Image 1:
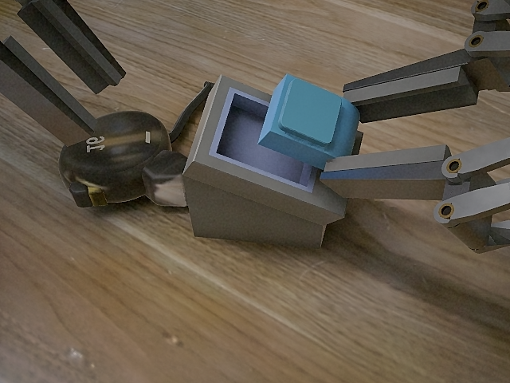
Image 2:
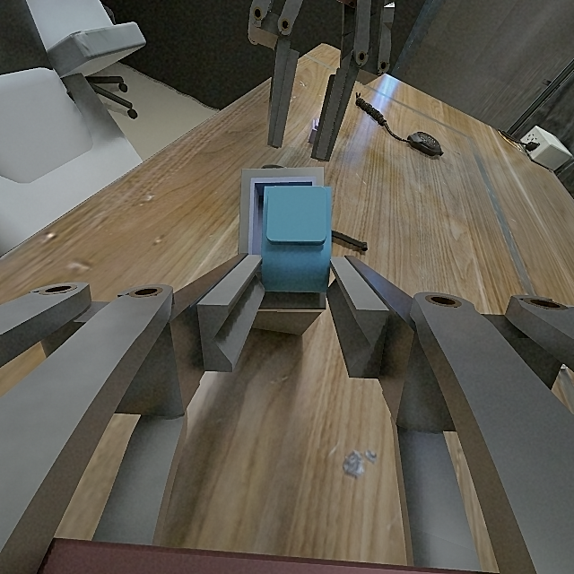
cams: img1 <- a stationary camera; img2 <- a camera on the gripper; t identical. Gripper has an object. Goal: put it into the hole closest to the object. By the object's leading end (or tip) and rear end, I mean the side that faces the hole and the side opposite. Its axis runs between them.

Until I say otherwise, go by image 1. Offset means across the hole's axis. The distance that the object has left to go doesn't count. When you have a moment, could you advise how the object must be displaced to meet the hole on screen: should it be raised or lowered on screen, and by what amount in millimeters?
Lowered, 3.4 mm
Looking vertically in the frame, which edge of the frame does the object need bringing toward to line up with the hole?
The bottom edge
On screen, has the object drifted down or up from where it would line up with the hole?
Up
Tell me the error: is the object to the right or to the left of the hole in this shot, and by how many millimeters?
To the right, 18.3 millimeters
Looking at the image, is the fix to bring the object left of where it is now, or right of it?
The fix is to bring it left.
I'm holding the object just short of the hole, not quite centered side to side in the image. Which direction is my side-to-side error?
Rightward.
